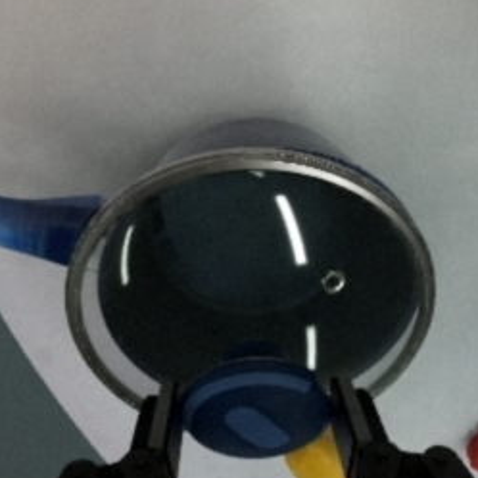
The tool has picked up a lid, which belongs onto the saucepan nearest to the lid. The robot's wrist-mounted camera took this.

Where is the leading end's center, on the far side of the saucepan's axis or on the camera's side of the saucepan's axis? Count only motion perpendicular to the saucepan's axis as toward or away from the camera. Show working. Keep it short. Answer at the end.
Leading end at (251, 327), saucepan at (265, 308)
Gap along the axis ≈ 22.6 mm
Pushed straight on, it lands at (248, 296)
Its miss has a component of 13.9 px towards the camera
Scale that way ≈ 1.5 px/mm
Offset = 13.9 / 1.5 = 9.3 mm
=> Camera's side
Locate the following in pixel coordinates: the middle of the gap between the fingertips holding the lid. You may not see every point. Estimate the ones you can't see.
(256, 401)
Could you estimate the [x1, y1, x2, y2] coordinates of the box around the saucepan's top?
[97, 146, 425, 408]
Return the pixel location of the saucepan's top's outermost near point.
(249, 146)
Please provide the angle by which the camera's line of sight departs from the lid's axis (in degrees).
43
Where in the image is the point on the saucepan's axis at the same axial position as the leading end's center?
(269, 339)
